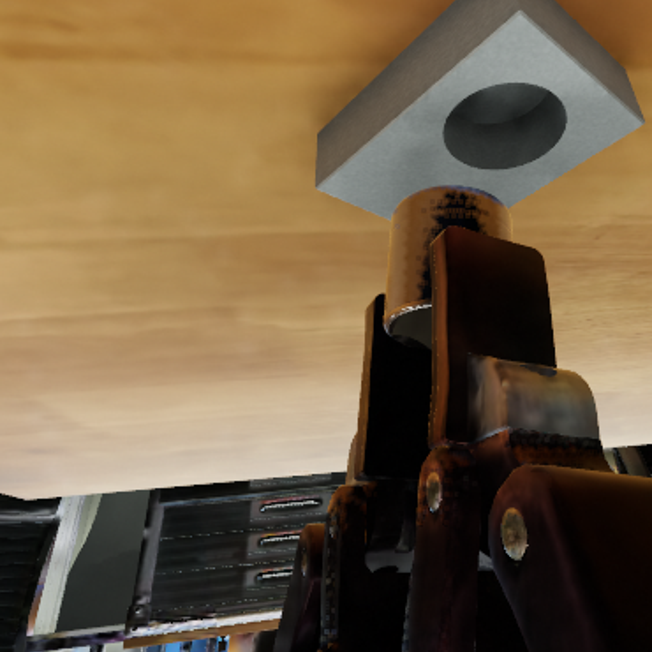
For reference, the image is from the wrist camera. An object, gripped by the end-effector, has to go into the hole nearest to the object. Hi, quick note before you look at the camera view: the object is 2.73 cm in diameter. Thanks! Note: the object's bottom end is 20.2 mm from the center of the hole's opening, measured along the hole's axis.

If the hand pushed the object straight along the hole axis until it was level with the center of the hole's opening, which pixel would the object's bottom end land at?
[444, 149]

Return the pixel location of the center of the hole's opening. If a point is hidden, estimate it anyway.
[504, 130]

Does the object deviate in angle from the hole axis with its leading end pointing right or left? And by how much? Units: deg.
6° right

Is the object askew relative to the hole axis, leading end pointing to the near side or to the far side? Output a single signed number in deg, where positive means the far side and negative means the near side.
0

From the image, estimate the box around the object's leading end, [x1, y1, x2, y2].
[393, 180, 510, 245]

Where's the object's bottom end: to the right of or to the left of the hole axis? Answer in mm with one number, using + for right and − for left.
-15.4

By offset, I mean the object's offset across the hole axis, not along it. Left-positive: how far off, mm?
15.4 mm

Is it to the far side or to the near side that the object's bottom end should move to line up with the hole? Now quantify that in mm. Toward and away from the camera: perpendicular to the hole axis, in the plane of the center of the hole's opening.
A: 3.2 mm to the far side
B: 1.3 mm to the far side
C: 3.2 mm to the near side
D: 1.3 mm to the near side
C

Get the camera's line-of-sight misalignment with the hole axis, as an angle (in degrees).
48

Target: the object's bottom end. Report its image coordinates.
[451, 216]
